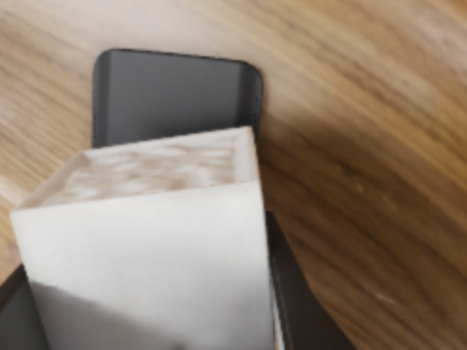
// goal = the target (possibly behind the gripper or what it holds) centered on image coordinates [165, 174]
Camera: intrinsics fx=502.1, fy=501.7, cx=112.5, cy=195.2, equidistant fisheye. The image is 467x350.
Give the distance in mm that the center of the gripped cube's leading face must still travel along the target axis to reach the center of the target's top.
34.2 mm
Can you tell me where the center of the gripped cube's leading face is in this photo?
(177, 221)
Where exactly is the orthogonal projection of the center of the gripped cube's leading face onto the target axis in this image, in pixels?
(136, 208)
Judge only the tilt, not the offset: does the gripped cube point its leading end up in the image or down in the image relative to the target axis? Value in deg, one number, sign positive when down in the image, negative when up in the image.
2
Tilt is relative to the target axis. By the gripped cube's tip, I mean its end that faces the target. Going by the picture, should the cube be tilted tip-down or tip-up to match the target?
tip-up
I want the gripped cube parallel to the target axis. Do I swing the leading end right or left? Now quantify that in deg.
7° right
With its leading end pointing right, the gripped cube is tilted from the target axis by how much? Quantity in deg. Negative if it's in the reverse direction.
-7
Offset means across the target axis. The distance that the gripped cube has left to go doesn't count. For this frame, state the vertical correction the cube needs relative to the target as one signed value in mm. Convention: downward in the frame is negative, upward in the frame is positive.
+2.1 mm
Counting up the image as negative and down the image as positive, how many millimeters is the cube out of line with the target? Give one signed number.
+2.1 mm
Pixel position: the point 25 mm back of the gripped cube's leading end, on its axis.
(166, 256)
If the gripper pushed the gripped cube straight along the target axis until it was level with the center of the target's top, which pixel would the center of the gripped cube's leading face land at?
(199, 184)
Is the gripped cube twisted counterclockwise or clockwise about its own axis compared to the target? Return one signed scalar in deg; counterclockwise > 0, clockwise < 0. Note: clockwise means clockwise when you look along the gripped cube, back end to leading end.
15
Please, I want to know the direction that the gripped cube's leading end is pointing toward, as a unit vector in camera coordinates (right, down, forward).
[0.23, -0.33, 0.91]
